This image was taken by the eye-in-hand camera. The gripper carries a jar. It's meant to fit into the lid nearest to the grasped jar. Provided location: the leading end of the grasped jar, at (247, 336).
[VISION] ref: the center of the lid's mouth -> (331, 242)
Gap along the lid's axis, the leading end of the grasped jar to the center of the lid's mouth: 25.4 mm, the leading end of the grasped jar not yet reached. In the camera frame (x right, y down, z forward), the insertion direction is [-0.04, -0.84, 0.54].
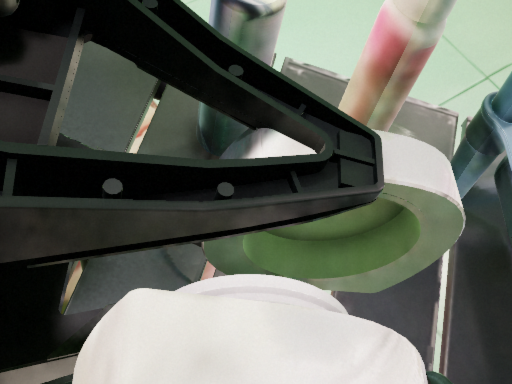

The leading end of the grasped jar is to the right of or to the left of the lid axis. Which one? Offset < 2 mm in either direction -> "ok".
Left
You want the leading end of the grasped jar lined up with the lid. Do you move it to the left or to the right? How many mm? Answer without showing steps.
17.1 mm right
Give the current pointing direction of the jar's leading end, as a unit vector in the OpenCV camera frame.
[-0.02, -0.72, 0.69]
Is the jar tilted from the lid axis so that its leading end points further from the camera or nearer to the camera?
Further
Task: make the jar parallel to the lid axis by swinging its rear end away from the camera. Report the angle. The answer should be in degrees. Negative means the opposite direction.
11
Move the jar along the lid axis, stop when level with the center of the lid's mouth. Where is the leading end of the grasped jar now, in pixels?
(244, 209)
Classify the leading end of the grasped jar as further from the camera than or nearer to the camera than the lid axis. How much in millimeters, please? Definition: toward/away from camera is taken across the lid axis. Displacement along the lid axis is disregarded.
16.5 mm nearer
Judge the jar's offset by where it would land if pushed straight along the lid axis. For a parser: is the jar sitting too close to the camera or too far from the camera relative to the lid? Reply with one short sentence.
It is too close to the camera.
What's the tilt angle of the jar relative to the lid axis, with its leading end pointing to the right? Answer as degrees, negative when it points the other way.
0
